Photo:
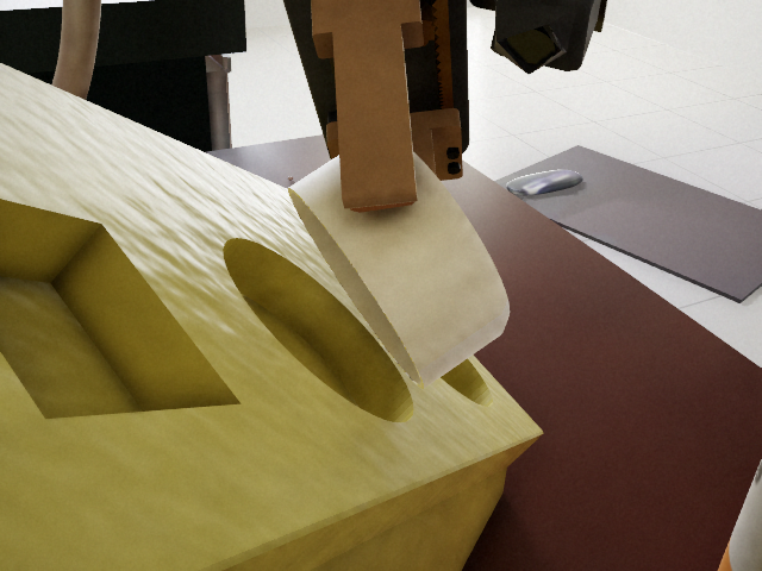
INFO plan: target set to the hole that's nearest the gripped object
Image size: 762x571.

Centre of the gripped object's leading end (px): (354, 289)
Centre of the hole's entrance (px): (322, 326)
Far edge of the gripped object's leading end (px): (344, 290)
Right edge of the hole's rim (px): (413, 414)
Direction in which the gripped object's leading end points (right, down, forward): [-0.82, 0.56, -0.11]
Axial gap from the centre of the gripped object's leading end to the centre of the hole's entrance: 12 mm
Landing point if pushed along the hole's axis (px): (315, 329)

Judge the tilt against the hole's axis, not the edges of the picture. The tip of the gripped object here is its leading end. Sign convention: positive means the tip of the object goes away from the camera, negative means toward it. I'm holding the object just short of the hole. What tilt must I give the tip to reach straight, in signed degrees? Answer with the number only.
17

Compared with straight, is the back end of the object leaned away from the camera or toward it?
Away from the camera

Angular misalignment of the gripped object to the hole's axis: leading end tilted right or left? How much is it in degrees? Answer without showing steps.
Left, 12°

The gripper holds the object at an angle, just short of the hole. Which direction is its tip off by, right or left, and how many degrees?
Left, 12 degrees

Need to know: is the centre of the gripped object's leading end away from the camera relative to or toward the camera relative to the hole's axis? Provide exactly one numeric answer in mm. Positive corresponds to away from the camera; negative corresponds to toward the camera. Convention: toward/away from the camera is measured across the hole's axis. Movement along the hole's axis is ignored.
-5

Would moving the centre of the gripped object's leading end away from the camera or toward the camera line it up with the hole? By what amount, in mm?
Away, 5 mm
